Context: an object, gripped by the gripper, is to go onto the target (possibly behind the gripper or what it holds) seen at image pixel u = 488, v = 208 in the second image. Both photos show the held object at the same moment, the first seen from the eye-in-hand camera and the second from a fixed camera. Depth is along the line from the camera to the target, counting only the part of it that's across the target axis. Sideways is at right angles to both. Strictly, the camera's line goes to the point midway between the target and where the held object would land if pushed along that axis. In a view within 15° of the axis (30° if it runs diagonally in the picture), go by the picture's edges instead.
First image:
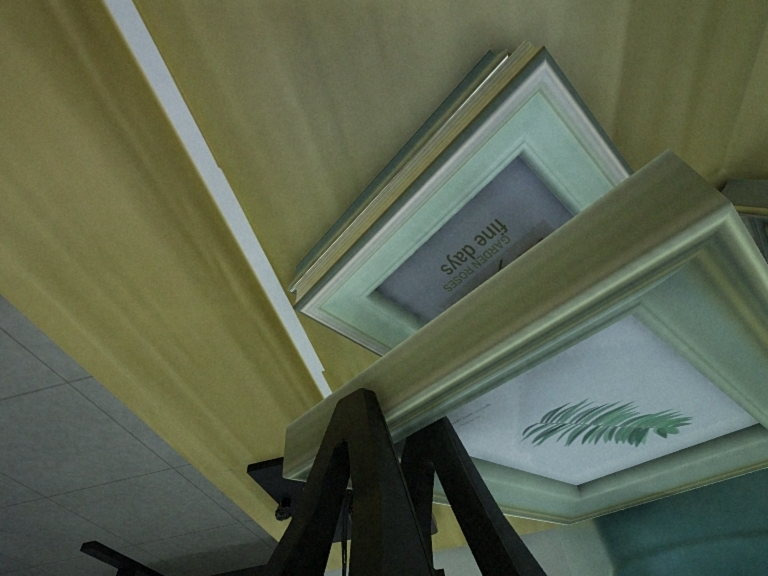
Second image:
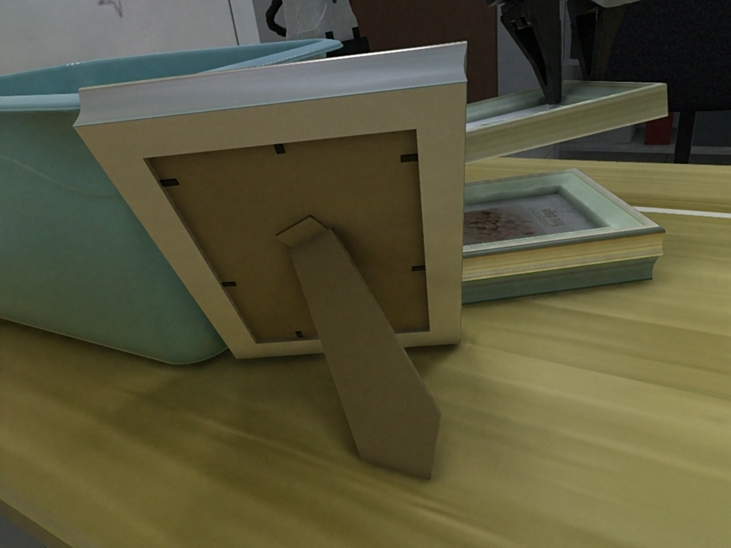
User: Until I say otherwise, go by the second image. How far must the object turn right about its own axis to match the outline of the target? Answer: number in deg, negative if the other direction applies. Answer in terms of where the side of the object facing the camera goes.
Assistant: -2

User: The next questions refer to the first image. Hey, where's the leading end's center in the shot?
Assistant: [581, 409]

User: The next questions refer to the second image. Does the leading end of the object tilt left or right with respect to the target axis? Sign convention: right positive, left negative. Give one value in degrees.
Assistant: 7

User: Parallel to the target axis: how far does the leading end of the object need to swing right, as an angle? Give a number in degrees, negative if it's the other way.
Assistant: -7

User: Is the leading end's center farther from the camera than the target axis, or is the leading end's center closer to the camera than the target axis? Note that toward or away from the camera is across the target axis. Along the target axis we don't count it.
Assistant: farther

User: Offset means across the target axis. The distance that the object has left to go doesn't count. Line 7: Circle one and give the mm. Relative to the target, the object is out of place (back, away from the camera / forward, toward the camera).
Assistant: Back, away from the camera, 2.2 mm

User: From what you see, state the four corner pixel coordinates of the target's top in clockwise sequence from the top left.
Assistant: [359, 195], [577, 167], [663, 226], [369, 265]

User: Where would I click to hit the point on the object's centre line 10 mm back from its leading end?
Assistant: [477, 126]

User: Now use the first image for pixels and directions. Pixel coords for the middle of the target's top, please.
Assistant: [533, 315]

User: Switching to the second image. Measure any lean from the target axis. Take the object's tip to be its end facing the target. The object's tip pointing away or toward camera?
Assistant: toward

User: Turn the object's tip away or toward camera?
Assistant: away

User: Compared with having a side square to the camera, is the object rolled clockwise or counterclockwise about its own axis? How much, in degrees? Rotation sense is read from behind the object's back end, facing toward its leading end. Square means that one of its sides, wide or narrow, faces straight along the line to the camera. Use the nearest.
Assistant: 14° counterclockwise

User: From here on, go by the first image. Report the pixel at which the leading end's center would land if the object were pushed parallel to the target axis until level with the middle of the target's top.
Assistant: [533, 323]

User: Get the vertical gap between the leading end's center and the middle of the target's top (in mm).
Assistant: 51.7

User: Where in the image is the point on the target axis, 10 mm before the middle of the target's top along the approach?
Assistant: [541, 329]

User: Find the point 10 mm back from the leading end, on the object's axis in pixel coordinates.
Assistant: [592, 432]

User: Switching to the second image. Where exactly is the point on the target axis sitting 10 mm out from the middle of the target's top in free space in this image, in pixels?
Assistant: [488, 196]

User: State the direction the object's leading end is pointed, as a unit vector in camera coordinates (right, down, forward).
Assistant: [0.22, 0.91, 0.34]

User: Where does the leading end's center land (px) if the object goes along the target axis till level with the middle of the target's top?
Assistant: [481, 208]

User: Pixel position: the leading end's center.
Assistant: [479, 140]

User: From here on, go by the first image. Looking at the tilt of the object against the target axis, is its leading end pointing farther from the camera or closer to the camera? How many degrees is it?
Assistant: 7° closer

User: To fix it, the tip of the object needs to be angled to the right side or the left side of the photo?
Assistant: It needs to be angled to the left side.

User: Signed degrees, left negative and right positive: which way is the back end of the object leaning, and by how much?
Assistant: -5°
